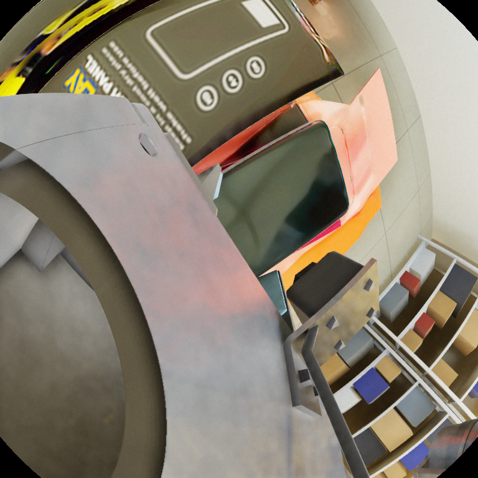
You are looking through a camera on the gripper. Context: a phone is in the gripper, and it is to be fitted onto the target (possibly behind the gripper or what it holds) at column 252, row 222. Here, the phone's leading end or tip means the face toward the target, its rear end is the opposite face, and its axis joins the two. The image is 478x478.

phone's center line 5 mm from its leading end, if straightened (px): (260, 220)
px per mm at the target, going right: 1.2
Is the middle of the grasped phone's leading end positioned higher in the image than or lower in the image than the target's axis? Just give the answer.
higher
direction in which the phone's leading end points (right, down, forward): [-0.35, -0.35, 0.87]
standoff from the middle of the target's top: 14.5 mm
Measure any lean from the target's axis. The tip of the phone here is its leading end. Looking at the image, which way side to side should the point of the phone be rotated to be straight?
Right
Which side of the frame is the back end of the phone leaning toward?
Right
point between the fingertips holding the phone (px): (233, 236)
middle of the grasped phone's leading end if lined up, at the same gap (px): (259, 229)
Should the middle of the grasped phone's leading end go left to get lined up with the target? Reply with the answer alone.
no
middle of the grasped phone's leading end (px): (257, 217)
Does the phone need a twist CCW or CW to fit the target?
It needs a 9° twist CW.
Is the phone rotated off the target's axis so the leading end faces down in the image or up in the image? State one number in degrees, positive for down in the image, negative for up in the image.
3
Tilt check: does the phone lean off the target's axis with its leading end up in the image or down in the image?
down
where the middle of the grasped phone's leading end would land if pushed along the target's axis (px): (249, 211)
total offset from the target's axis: 9.0 mm
